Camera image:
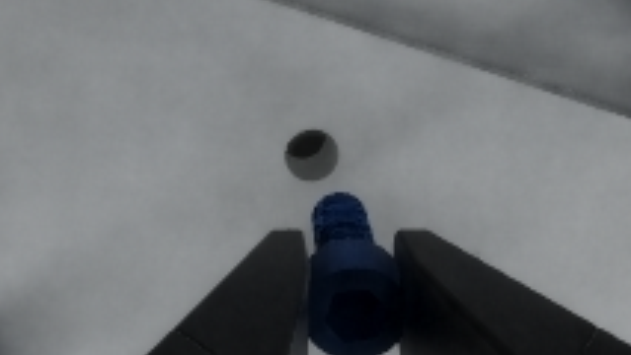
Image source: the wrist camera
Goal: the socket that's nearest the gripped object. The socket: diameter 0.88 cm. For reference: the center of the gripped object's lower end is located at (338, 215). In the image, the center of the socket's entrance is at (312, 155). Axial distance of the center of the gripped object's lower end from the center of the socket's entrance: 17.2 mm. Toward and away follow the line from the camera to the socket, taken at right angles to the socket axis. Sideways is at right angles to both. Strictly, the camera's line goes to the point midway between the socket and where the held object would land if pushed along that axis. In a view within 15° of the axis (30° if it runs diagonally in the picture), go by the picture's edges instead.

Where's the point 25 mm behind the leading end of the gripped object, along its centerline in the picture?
(355, 301)

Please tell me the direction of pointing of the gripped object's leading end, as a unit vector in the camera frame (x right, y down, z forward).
[0.00, -0.29, 0.96]

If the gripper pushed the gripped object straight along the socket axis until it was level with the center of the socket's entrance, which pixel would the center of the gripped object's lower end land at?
(322, 181)

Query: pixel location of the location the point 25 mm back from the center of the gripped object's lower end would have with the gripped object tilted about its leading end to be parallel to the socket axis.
(372, 285)

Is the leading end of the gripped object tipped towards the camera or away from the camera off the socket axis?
towards

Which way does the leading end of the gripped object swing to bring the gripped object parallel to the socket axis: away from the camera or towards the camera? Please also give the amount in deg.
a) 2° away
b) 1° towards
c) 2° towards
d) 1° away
a

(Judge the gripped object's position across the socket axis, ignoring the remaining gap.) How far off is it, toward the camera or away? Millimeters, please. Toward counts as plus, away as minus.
-4.8 mm

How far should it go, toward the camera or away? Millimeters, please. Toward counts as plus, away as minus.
+4.8 mm

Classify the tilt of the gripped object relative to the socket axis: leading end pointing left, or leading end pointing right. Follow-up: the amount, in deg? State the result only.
right, 6°

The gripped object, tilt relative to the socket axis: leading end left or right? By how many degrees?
right, 6°
